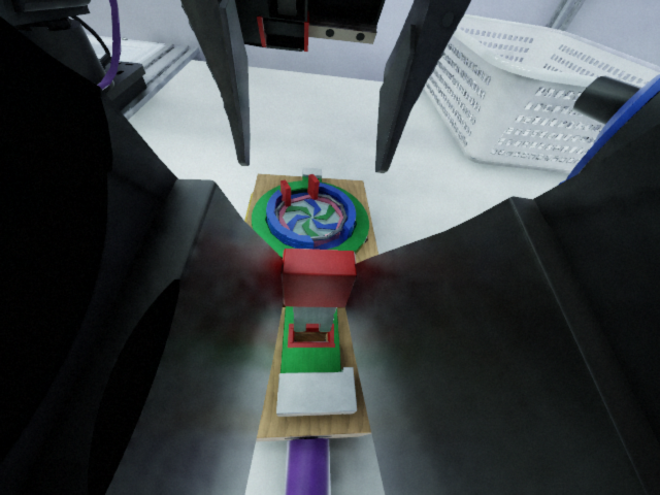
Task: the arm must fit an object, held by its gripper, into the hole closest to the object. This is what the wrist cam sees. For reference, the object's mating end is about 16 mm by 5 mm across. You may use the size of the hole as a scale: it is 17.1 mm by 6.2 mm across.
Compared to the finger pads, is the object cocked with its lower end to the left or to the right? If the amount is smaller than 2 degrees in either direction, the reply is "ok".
ok
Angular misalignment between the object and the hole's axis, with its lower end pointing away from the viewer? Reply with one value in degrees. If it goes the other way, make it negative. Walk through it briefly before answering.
If it were straight, the object would be seen about 21° from end-on
It's seen about 22° from end-on
Its top leans 22 - 21 = 1° away from the viewer, so its lower end points toward the viewer
So: -1
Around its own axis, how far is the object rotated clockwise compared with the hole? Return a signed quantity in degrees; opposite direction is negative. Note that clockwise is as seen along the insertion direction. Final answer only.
1
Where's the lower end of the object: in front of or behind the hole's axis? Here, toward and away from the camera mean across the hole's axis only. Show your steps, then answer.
Lower end at (311, 329), hole at (311, 335)
Gap along the axis ≈ 13.6 mm
Pushed straight in, it lands at (310, 339)
Its miss has a component of 4.8 px toward the viewer
Scale that way ≈ 2.01 px/mm
Offset = 4.8 / 2.01 = 2.4 mm
So: in front
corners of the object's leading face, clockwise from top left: (296, 325), (327, 325), (327, 333), (295, 333)
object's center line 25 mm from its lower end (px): (314, 303)
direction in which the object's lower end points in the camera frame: [-0.10, 0.64, 0.76]
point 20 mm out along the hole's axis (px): (313, 318)
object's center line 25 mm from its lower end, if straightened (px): (315, 304)
